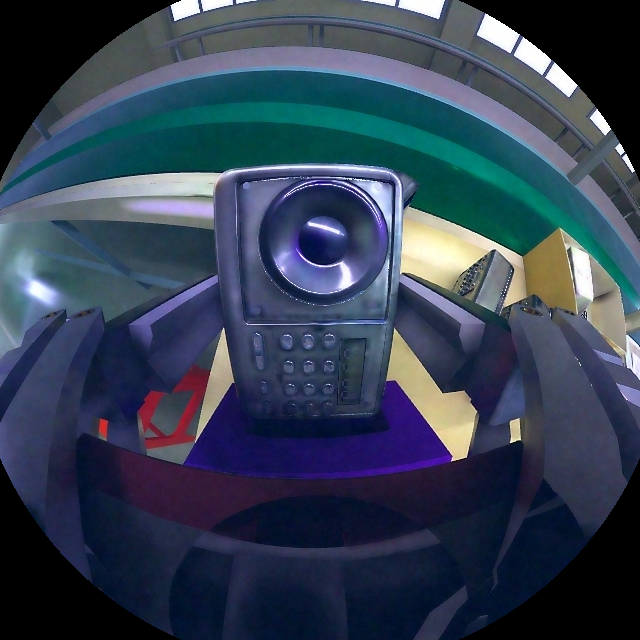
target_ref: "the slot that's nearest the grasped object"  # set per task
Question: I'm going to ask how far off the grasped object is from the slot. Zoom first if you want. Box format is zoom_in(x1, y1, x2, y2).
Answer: zoom_in(140, 130, 520, 510)
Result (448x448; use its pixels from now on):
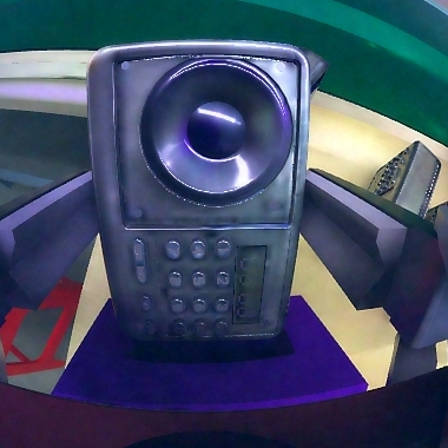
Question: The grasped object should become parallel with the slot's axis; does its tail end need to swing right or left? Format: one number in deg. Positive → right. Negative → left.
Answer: 0.3
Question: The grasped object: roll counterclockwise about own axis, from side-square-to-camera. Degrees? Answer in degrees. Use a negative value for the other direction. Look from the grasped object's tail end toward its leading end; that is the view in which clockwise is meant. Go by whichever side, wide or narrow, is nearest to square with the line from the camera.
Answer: -1.0
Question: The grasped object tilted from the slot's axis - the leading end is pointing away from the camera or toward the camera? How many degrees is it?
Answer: away, 9.8°
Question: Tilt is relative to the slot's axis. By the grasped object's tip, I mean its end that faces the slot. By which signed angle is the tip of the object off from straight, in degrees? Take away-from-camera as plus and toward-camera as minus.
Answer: +9.8°
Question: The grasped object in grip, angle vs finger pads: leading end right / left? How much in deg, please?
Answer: right, 0.1°
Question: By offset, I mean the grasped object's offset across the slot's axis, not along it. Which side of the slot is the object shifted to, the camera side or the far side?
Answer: The far side, 5.0 mm.
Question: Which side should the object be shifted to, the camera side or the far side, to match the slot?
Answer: The camera side, 5.0 mm.
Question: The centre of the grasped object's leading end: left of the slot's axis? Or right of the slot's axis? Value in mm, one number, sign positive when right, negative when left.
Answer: -3.4
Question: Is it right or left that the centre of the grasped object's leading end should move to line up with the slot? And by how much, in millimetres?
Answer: right, 3.4 mm
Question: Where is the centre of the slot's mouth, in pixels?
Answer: [208, 339]
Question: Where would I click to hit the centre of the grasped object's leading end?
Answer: [201, 322]
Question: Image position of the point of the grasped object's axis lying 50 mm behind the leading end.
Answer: [198, 217]
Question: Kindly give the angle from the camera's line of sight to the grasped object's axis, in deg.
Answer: 48.8°
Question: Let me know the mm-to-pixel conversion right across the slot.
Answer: 2.3
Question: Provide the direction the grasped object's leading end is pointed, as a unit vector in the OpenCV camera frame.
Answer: [0.00, 0.93, 0.36]
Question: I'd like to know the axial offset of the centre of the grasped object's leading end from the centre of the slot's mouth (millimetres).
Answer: 6.0 mm
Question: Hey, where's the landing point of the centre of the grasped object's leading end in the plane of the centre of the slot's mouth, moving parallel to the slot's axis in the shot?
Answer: [201, 333]
